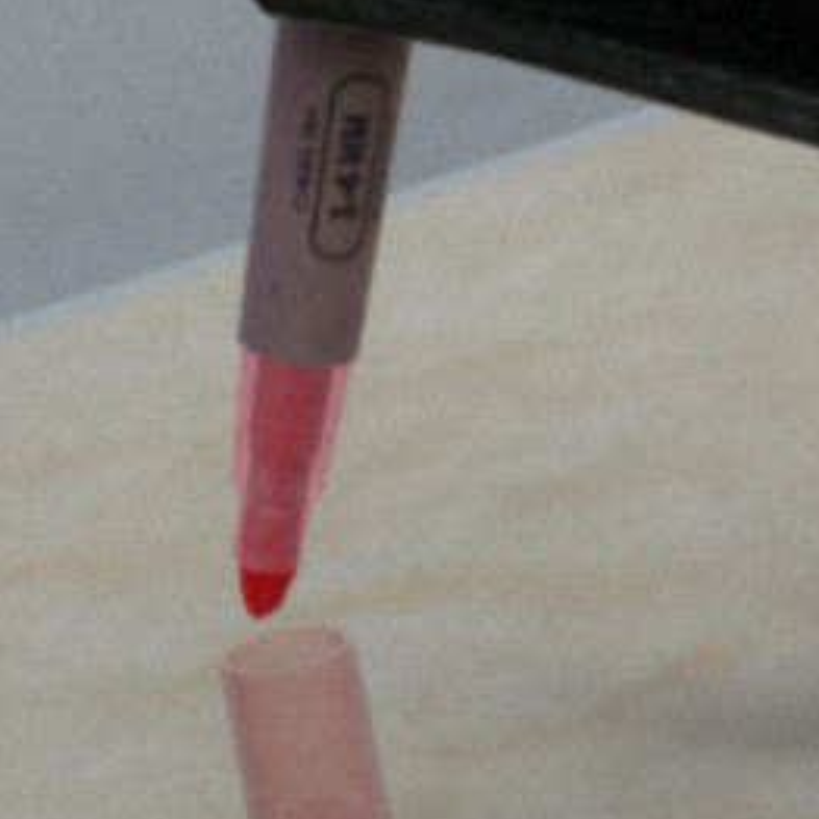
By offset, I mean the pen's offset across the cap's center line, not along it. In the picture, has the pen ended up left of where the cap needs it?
Yes
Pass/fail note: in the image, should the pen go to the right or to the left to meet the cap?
To the right
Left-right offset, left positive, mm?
1.9 mm
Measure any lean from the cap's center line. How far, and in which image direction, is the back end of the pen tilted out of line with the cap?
18° to the right
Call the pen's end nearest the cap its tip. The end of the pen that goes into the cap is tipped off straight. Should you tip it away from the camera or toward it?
toward
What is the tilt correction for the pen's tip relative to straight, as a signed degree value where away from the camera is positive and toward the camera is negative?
-4°
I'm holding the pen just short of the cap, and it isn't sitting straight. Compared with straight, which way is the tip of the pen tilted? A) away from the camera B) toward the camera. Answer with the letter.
A
